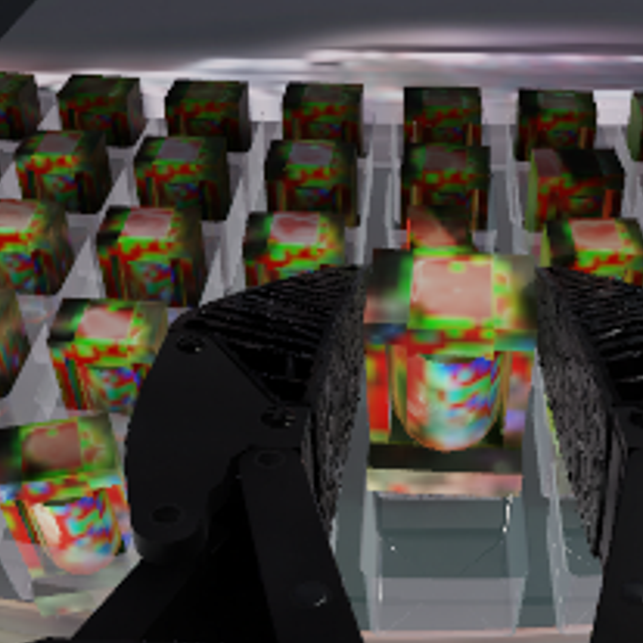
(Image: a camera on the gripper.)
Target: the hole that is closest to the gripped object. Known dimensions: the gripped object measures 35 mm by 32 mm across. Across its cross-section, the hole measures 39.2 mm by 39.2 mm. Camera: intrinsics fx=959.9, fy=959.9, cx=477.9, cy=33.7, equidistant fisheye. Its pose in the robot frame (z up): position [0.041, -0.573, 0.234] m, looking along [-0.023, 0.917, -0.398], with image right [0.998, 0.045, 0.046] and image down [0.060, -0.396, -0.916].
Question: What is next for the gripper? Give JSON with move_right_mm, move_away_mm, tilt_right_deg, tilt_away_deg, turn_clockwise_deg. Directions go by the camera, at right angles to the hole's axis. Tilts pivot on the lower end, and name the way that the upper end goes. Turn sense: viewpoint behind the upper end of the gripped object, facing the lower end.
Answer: {"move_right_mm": 0.5, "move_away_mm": 2.2, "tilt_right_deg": 0, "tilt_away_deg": 8, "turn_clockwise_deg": -2}

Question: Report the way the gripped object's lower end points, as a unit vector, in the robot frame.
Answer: [-0.01, 0.14, -0.99]

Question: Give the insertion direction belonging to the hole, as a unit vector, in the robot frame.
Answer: [0.00, 0.00, -1.00]

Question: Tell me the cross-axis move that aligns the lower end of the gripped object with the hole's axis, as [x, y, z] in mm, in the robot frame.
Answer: [0.4, 2.2, 0.0]

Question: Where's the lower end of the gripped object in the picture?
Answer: [445, 441]

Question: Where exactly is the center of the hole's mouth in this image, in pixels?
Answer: [444, 513]

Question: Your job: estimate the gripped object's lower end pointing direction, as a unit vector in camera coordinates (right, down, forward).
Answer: [-0.05, 0.85, 0.52]

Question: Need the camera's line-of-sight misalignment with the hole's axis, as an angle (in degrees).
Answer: 38°

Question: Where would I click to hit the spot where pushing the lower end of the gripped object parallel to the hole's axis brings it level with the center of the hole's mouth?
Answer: [442, 520]

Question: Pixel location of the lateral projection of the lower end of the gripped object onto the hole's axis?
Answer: [448, 434]

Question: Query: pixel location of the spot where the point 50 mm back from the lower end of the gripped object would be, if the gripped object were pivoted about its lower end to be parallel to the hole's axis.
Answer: [452, 270]
